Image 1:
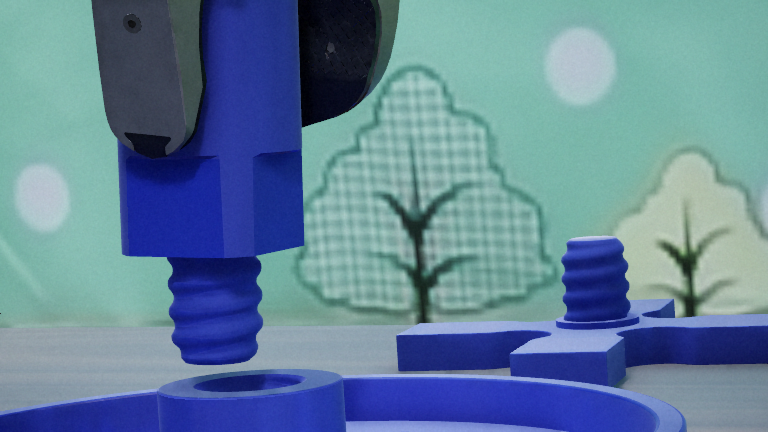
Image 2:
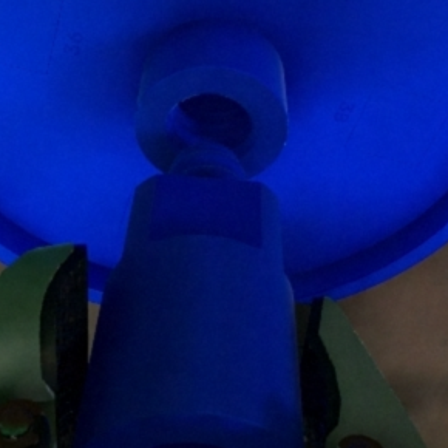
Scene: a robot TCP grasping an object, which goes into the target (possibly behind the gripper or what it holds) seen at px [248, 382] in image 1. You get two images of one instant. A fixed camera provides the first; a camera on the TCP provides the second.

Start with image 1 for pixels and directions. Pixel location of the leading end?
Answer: (218, 360)

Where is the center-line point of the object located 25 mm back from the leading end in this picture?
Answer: (215, 254)

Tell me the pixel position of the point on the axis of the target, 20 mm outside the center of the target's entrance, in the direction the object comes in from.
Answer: (243, 297)

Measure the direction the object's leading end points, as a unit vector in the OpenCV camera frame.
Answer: [0.03, 1.00, 0.08]

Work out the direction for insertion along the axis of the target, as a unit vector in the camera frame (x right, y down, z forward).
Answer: [0.06, 1.00, 0.08]

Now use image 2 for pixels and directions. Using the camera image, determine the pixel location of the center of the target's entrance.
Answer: (211, 131)

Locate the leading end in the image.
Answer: (207, 163)

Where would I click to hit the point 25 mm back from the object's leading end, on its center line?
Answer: (203, 226)

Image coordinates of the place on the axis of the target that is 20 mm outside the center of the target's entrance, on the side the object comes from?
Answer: (208, 179)

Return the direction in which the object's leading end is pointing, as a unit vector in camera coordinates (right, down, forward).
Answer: [-0.03, -0.53, 0.85]

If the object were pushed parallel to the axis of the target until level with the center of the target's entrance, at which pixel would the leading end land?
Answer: (208, 151)

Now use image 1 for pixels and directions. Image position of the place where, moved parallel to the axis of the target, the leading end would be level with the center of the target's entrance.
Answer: (220, 382)

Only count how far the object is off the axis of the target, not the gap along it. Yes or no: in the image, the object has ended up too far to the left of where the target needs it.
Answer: Yes

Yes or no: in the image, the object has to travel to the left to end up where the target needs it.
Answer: No

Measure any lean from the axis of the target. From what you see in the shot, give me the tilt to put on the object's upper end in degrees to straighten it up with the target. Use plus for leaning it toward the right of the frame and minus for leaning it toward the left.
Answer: -2°

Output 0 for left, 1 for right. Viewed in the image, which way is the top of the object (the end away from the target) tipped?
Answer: 1

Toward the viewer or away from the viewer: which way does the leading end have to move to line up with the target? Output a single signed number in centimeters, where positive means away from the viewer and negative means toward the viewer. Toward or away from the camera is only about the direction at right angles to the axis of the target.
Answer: -0.38

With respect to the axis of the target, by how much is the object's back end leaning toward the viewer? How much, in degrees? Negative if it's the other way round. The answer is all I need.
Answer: 0

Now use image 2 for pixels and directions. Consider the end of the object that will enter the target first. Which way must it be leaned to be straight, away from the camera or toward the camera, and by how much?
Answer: Toward the camera, 2°

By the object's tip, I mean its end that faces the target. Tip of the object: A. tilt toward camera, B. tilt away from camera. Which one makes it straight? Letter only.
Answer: A
